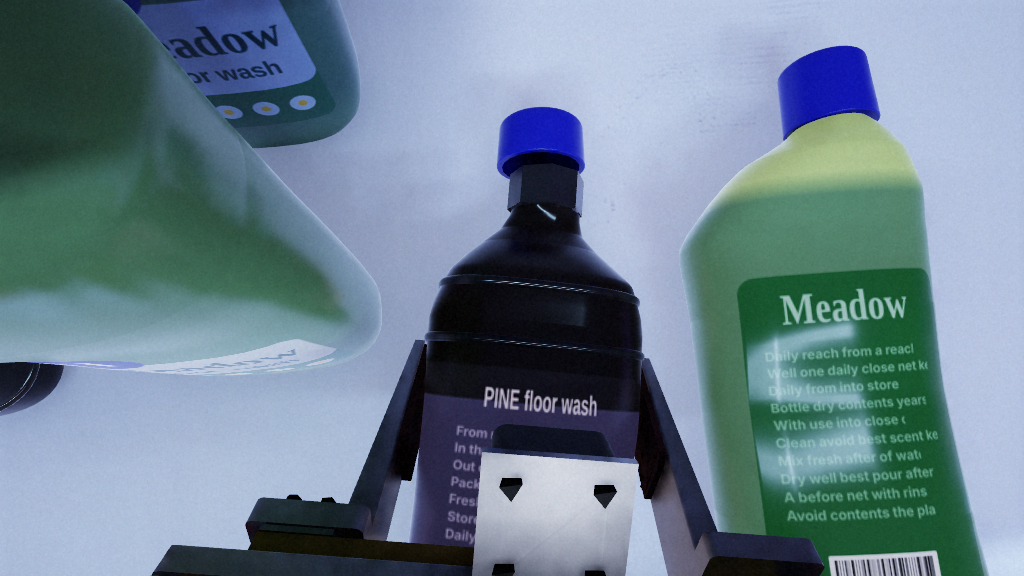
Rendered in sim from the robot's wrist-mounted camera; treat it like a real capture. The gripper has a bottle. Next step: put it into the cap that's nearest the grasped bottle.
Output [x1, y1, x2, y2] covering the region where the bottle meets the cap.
[430, 80, 760, 410]
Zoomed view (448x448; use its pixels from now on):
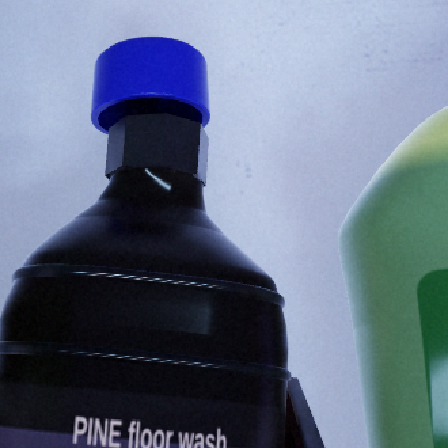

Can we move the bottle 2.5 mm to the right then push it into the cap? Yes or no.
No. That move goes the wrong way. Swing the bottle's tail end 4° to the right, pivoting on its leading end. Shift the bottle 2.5 mm to the left. Then slide it straight in.

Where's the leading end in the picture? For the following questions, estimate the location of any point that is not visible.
(159, 133)

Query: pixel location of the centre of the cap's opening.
(150, 120)

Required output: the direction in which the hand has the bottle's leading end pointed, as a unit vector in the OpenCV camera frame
[0.09, -0.98, 0.17]

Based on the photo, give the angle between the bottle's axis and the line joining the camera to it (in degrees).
68°

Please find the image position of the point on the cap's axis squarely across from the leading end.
(149, 133)

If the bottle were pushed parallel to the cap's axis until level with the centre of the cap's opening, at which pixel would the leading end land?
(159, 119)
